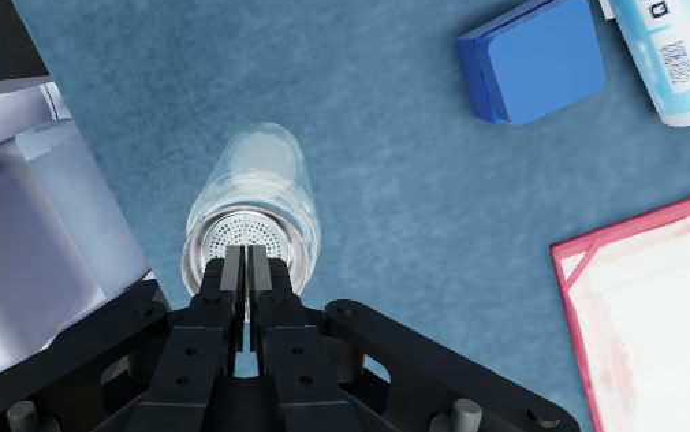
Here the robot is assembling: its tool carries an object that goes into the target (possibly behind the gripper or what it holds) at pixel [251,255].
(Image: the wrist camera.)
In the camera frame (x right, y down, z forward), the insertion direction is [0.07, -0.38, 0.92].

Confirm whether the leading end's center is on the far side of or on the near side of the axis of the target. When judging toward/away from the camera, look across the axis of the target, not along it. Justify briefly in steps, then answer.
Leading end at [245, 252], target at [251, 255]
Gap along the axis ≈ 9.8 mm
Pushed straight in, it lands at [246, 243]
Its miss has a component of 11.1 px to the near side
Scale that way ≈ 2.01 px/mm
Offset = 11.1 / 2.01 = 5.5 mm
Answer: Near side
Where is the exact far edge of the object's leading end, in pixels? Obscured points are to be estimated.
[238, 296]
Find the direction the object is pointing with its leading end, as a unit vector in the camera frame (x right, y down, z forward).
[0.00, -0.35, 0.94]
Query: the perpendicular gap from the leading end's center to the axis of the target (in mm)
6.2 mm
